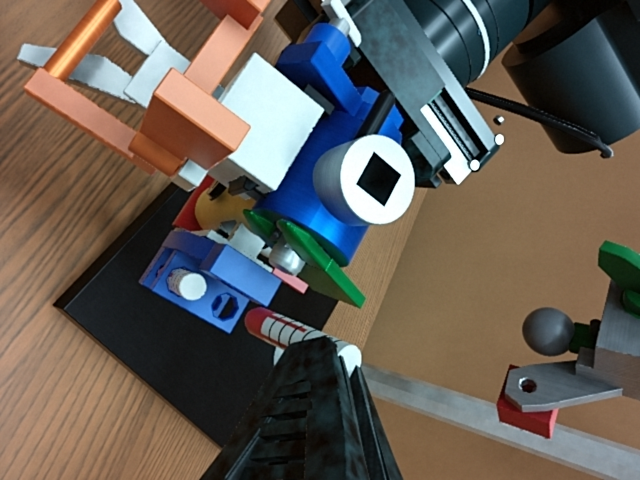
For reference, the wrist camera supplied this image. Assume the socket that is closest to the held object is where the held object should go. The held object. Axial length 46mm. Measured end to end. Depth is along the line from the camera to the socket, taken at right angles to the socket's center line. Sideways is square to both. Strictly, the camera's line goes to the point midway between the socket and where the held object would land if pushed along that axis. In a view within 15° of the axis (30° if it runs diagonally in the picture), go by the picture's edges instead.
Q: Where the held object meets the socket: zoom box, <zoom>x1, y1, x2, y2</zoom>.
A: <zoom>170, 200, 340, 370</zoom>
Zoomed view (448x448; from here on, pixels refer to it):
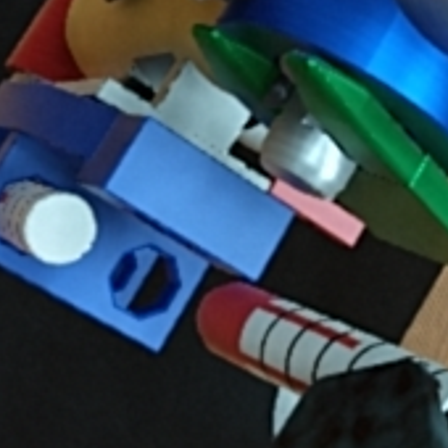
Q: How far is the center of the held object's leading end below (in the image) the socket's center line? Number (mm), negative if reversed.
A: -0.2
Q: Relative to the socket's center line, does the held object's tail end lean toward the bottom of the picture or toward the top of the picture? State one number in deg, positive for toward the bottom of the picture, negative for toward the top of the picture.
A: 0.7
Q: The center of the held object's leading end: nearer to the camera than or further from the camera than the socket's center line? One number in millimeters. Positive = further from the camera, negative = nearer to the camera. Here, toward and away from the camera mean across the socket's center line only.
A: -1.8
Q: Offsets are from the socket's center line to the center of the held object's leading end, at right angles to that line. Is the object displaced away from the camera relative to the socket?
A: No
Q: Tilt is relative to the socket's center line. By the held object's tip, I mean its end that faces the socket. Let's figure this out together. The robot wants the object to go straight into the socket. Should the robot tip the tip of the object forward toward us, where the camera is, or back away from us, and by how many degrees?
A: Back away from us, 11.6 degrees.
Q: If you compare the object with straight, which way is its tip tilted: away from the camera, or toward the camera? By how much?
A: Toward the camera, 11.6 degrees
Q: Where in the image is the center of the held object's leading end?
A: [220, 313]
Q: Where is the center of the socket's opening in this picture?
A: [144, 281]
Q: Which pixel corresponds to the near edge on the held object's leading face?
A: [195, 302]
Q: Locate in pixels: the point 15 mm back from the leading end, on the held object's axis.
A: [288, 345]
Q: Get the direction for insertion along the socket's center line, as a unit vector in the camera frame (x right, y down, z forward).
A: [-0.48, -0.01, 0.87]
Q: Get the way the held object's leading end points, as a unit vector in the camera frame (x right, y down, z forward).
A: [-0.63, -0.11, 0.77]
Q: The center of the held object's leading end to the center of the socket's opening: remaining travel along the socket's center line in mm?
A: 34.7 mm
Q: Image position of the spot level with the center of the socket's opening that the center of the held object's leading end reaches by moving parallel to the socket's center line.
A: [134, 275]
